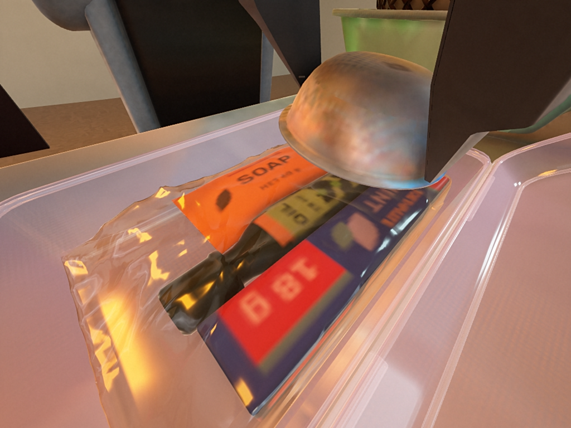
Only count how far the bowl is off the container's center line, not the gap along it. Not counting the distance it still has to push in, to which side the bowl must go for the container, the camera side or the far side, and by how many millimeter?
To the camera side, 9.8 mm.
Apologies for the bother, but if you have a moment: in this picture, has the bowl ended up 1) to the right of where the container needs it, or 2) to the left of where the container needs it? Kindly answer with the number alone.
1
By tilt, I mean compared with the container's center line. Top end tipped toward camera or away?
toward
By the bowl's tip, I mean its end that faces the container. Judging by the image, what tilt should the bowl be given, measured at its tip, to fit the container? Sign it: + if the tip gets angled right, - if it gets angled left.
8°
